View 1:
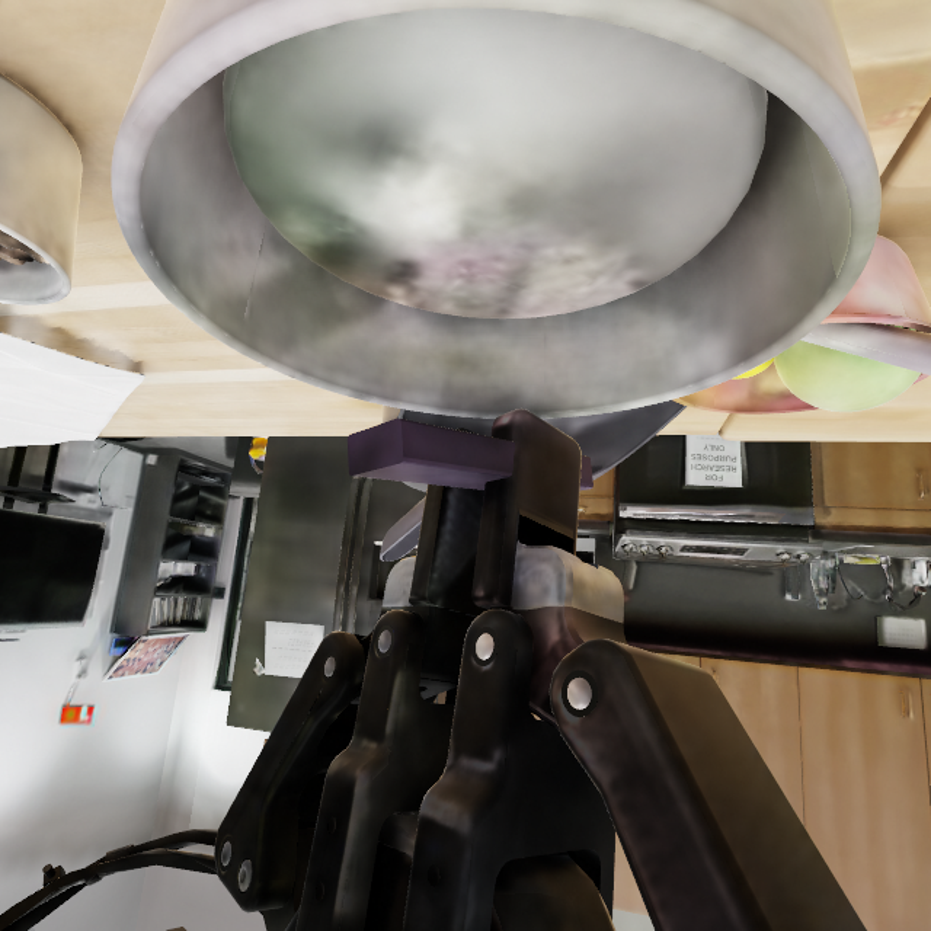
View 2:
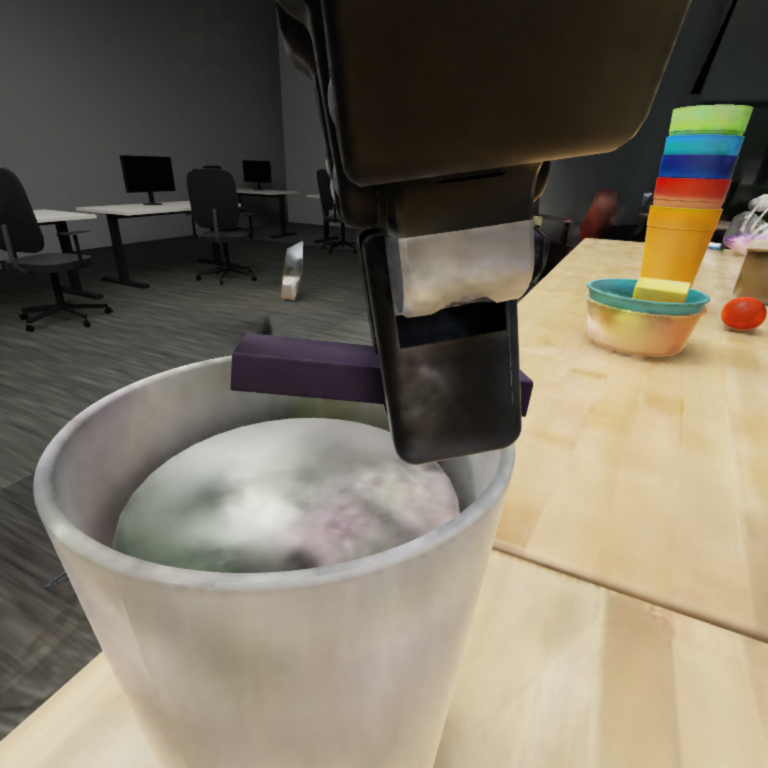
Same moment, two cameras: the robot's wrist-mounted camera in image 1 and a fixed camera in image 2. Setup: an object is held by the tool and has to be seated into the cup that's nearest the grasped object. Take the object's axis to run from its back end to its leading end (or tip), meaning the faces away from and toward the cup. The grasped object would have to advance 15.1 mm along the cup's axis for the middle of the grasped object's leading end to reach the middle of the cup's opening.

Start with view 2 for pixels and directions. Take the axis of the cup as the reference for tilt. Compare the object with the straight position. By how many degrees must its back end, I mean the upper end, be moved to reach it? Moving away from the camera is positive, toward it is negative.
-4°
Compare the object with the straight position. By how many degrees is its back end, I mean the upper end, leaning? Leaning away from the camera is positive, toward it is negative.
+4°
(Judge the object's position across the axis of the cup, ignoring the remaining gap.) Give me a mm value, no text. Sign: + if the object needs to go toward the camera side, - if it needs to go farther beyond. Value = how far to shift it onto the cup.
-16.9
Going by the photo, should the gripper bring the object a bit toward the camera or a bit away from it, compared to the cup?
A bit away from the camera, 16.9 mm.
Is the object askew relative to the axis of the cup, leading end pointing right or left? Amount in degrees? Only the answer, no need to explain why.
Left, 6°
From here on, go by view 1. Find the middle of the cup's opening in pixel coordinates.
(485, 313)
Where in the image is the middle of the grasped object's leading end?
(484, 446)
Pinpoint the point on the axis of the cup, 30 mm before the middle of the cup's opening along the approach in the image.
(473, 504)
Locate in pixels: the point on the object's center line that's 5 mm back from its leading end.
(486, 472)
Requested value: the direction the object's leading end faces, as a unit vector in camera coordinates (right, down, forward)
[-0.06, -0.98, 0.19]
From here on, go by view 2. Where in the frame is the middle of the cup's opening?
(293, 420)
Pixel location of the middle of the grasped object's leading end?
(379, 391)
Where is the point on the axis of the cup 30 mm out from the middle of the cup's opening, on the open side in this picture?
(286, 294)
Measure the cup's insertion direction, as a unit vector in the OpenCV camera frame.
[-0.03, 0.91, 0.41]
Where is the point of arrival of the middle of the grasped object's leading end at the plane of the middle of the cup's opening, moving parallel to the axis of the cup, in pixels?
(377, 457)
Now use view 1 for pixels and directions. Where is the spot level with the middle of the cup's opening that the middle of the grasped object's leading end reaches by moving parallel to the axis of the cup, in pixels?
(489, 372)
